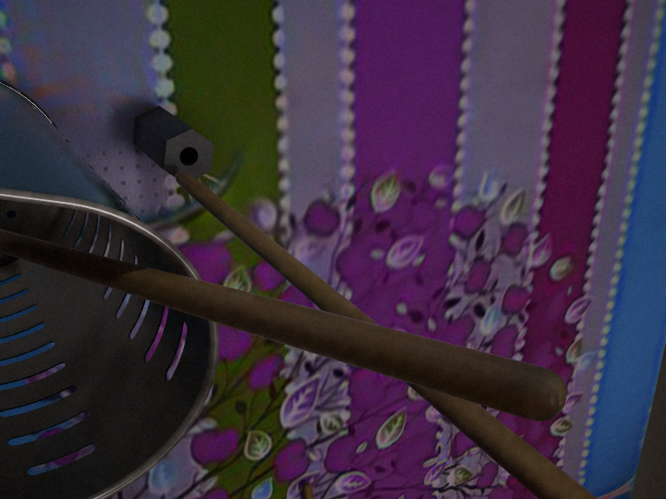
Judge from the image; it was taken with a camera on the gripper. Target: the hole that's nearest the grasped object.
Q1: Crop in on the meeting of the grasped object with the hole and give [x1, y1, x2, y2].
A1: [120, 110, 220, 210]
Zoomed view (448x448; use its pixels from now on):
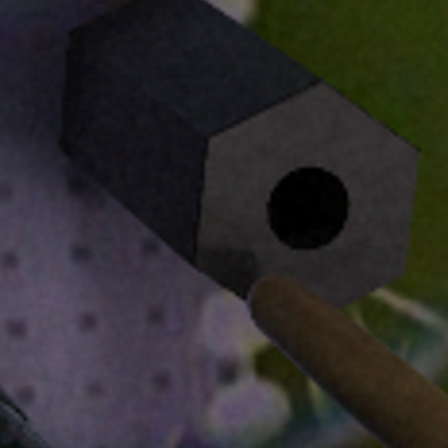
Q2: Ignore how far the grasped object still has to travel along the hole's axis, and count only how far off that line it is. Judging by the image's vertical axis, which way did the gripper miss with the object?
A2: Down
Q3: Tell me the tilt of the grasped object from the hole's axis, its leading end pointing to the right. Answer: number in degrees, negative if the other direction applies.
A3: -6
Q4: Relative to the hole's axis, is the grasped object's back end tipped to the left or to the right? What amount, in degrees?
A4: right, 6°
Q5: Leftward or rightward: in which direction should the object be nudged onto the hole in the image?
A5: Rightward
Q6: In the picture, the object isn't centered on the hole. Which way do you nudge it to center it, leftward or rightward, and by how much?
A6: Rightward, 5.3 mm
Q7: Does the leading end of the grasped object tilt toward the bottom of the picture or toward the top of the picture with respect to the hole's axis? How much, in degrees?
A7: up, 6°
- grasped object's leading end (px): (266,294)
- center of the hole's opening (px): (308,208)
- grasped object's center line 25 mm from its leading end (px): (417,421)
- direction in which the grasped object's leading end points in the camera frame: [-0.58, -0.43, 0.70]
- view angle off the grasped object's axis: 34°
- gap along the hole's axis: 4.4 mm
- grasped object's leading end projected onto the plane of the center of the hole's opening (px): (248,278)
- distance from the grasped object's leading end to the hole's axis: 7.2 mm
